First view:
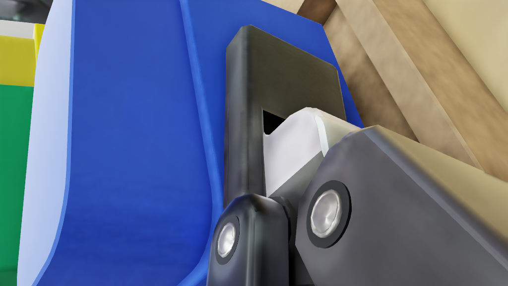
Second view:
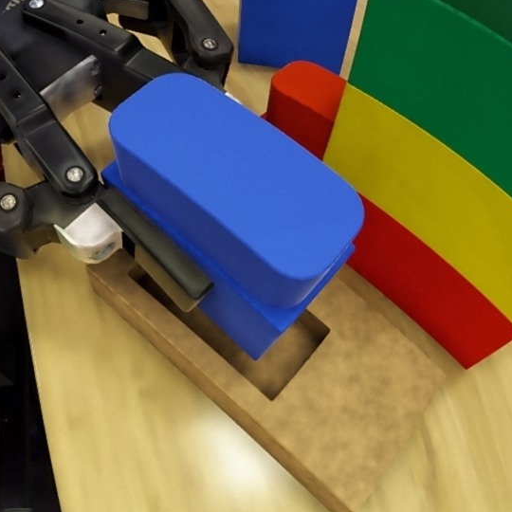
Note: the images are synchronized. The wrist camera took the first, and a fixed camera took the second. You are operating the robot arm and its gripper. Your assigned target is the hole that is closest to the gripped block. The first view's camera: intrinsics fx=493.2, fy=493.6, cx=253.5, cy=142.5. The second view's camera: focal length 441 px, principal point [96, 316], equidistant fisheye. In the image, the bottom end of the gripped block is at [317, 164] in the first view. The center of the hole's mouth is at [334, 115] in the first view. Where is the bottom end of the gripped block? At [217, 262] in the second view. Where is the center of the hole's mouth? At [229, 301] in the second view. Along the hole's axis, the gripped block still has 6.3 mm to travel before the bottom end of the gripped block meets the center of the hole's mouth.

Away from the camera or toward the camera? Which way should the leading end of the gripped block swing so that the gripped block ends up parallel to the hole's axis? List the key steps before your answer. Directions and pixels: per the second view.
If it were straight, the gripped block would be seen about 32° from end-on
It's seen about 23° from end-on
Its back end leans 32 - 23 = 9° toward the camera, so its leading end points away from the camera
Answer: Toward
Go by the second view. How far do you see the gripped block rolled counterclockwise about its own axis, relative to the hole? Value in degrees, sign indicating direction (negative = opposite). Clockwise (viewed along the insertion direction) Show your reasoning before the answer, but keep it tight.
Across its leading end, its midline runs from [150, 205] to [287, 327]
Matched to the hole, that would run from [148, 206] to [289, 325]
So it's rolled about 1° clockwise
Answer: -1
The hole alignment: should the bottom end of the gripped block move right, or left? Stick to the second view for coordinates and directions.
Right
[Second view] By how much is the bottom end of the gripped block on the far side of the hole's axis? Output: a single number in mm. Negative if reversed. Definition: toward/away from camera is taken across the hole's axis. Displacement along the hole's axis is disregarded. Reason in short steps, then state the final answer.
The second view: leading end at [217, 262], hole at [229, 301]
The first view: leading end at [317, 164], hole at [334, 115]
Let g be the gap along the axis, d the offset away from the second view's camera, and s the offset to the right in the second view
s ≈ -6.5 mm
In the second view it looks 11.4 mm out along the axis: 0.47 g + 0.88 d + 0.04 s = 11.4
In the first view it looks 2.9 mm out along the axis: 0.78 g + 0.18 d + 0.59 s = 2.9
Solving: g = 6.4 mm, d = 9.9 mm
Answer: 9.9
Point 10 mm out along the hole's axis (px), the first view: [299, 113]
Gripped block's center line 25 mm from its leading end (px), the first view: [221, 144]
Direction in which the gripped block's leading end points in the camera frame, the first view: [0.83, 0.18, 0.52]
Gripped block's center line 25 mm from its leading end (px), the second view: [223, 228]
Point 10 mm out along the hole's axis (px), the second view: [232, 286]
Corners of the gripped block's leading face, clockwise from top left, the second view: [118, 233], [180, 178], [317, 294], [255, 362]
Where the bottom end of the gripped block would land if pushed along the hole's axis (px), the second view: [215, 272]
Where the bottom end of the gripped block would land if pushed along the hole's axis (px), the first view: [339, 164]
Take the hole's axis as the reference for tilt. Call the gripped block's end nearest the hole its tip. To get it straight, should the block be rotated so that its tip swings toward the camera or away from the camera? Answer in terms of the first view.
Toward the camera
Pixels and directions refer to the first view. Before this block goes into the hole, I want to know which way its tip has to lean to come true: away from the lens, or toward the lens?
Toward the lens
